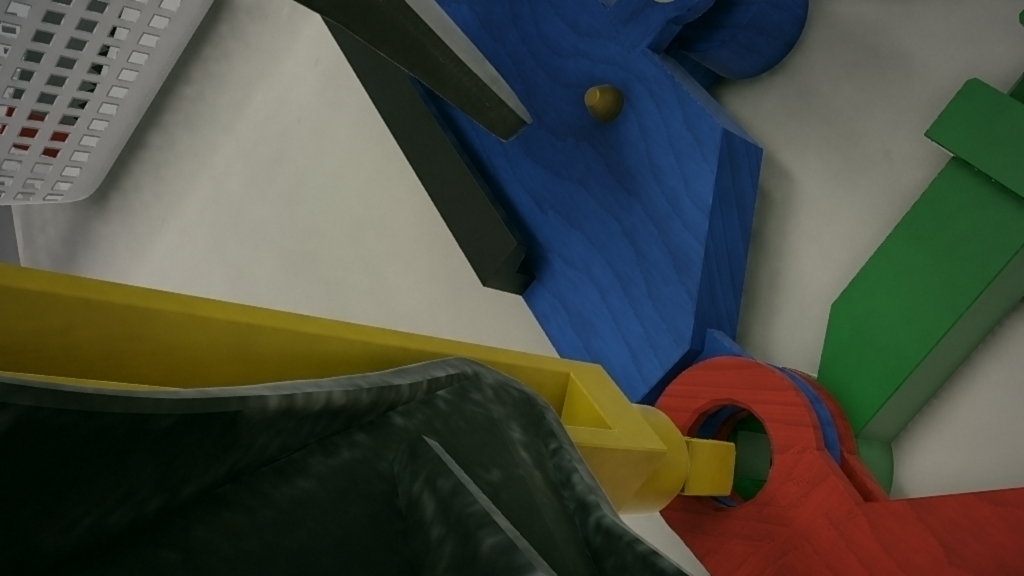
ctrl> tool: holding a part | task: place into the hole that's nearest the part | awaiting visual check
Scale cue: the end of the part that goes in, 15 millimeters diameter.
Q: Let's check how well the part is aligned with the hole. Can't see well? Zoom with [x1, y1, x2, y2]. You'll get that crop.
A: [570, 316, 830, 576]
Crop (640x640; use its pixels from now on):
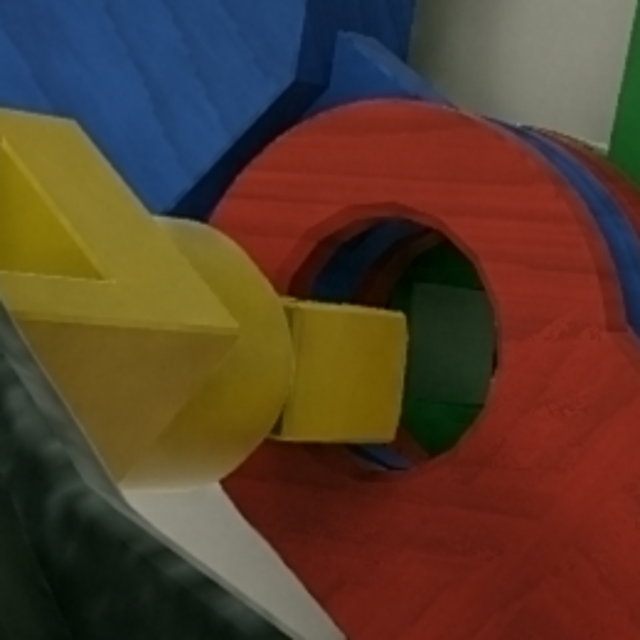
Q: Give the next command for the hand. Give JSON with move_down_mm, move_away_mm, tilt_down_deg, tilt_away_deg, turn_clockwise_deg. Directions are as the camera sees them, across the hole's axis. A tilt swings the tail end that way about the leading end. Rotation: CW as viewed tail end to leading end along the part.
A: {"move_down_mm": -2.0, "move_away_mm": -1.8, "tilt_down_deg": -1, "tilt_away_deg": 0, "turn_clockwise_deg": 0}
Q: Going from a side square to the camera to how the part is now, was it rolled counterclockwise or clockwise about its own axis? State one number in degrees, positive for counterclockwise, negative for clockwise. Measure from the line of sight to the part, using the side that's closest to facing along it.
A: -5.0
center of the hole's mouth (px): (377, 341)
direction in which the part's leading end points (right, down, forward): [0.70, 0.16, 0.70]
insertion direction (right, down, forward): [0.70, 0.18, 0.70]
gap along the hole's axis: 3.1 mm
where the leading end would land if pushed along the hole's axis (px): (355, 366)
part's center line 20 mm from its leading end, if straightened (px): (165, 350)
